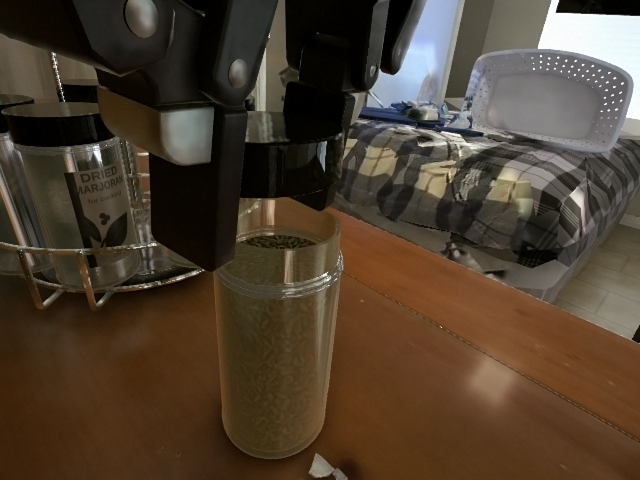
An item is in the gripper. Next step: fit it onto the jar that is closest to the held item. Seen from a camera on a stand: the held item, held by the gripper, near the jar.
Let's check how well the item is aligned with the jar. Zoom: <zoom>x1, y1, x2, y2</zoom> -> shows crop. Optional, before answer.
<zoom>10, 70, 330, 390</zoom>
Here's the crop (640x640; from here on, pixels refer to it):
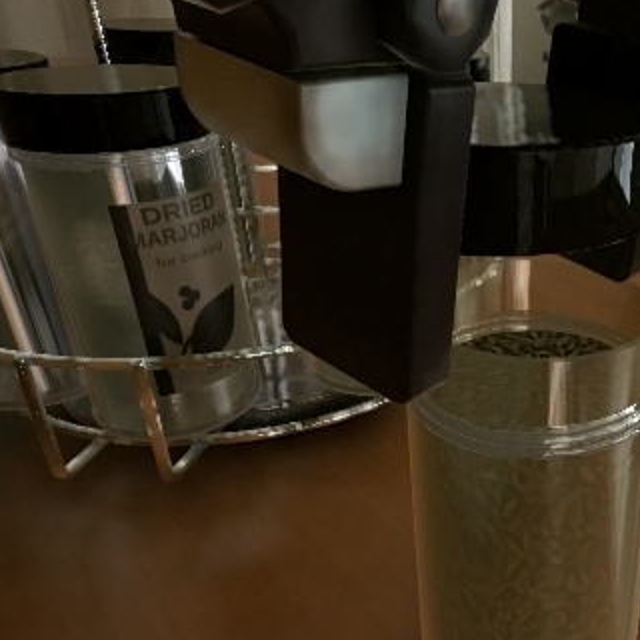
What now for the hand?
Shift the item 0.55 cm right and 0.59 cm away from the camera. Then guide it straight on.
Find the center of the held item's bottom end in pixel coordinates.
[503, 199]
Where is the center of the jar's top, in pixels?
[539, 302]
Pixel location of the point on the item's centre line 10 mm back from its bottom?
[501, 127]
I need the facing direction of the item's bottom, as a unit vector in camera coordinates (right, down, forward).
[-0.05, 0.89, 0.46]
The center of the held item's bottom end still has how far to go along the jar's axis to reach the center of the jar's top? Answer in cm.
1.82 cm
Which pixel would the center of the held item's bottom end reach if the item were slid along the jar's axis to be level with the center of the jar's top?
[502, 317]
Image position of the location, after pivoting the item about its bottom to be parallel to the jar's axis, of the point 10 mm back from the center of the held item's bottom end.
[503, 127]
